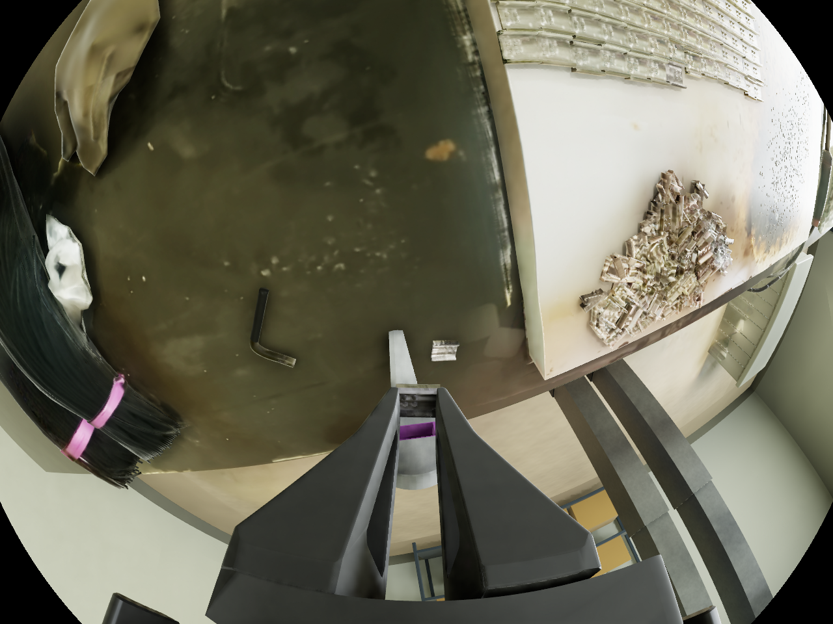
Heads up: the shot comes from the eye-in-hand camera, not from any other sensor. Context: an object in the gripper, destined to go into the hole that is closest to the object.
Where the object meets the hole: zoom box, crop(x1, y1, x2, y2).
crop(370, 370, 470, 470)
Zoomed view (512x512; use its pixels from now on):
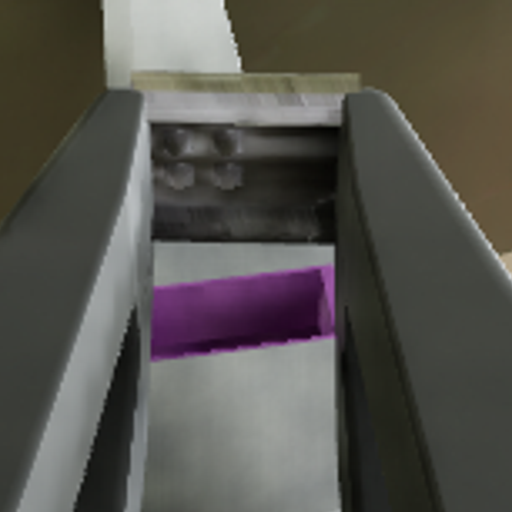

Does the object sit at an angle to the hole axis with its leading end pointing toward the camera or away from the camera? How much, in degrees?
6.2 degrees toward

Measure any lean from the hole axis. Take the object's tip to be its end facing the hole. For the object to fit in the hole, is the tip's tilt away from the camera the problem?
No

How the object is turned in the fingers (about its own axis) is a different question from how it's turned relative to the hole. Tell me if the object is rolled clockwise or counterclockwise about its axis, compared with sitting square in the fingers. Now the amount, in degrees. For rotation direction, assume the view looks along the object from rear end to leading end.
1.1 degrees clockwise

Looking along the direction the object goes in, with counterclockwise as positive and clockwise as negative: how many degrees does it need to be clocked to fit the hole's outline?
10.3°

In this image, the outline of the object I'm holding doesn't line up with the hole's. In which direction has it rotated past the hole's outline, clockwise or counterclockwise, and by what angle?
Clockwise, 10.3°.

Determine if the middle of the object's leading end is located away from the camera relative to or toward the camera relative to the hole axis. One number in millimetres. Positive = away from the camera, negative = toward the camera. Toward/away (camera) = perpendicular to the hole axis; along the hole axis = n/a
-0.9
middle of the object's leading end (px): (245, 230)
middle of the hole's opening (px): (214, 316)
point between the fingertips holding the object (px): (244, 154)
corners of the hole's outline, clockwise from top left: (96, 296), (320, 269), (335, 334), (103, 363)
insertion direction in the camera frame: [0.02, 0.84, 0.55]
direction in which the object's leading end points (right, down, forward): [0.01, 0.89, 0.45]
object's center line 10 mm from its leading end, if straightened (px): (242, 139)
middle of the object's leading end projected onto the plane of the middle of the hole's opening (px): (248, 324)
